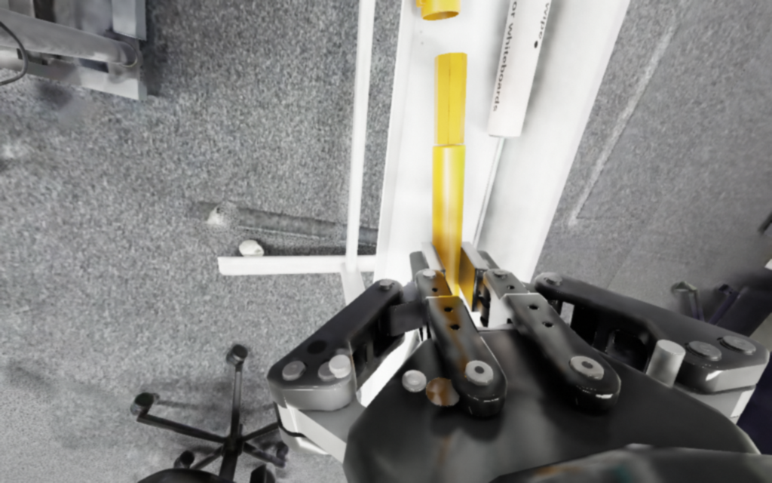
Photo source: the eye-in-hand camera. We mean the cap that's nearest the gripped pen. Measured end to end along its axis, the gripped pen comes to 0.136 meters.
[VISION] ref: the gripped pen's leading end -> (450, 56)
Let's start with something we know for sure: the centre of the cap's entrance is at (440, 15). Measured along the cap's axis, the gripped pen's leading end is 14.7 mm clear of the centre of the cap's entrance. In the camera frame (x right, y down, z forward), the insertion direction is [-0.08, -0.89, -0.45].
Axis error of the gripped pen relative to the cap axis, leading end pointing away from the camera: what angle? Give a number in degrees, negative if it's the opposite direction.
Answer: 6
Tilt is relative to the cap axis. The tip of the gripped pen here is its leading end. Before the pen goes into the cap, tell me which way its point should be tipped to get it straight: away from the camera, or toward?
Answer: Toward
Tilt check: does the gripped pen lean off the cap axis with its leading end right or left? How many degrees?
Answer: 1° right
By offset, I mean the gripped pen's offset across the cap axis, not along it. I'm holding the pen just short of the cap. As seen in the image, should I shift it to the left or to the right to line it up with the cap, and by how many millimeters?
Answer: To the left, 4.3 mm
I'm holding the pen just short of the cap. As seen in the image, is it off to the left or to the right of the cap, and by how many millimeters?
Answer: To the right, 4.3 mm
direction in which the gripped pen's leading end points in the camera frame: [-0.05, -0.93, -0.36]
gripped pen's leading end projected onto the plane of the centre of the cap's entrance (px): (451, 13)
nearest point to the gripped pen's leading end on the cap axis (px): (440, 57)
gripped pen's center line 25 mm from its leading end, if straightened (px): (449, 119)
